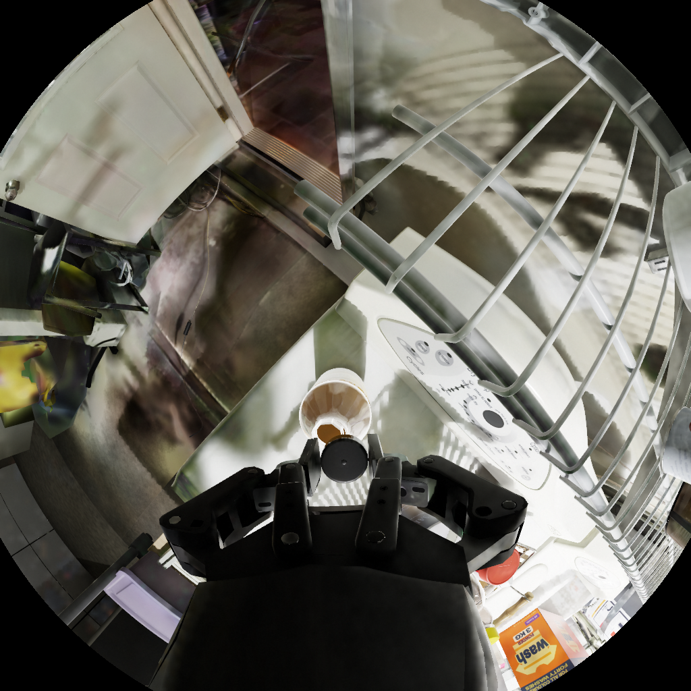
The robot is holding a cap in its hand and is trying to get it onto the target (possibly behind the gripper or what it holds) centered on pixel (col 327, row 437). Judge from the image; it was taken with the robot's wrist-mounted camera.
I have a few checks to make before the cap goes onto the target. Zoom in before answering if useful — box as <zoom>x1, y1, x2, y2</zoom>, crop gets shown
<zoom>270, 380, 400, 510</zoom>
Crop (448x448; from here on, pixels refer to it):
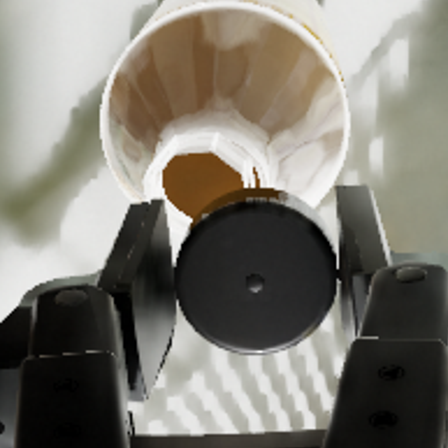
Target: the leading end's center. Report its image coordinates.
(257, 263)
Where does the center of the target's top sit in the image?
(198, 196)
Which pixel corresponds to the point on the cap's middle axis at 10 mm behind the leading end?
(254, 277)
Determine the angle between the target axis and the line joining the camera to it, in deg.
22
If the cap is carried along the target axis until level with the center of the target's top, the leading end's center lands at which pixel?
(262, 210)
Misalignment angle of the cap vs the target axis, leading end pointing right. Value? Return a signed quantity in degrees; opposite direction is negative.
3
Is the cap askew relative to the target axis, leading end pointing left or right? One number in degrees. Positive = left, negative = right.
-3
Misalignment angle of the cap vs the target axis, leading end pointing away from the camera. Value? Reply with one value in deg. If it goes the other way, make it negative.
9
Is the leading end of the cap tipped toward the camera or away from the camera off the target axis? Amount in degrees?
9° away
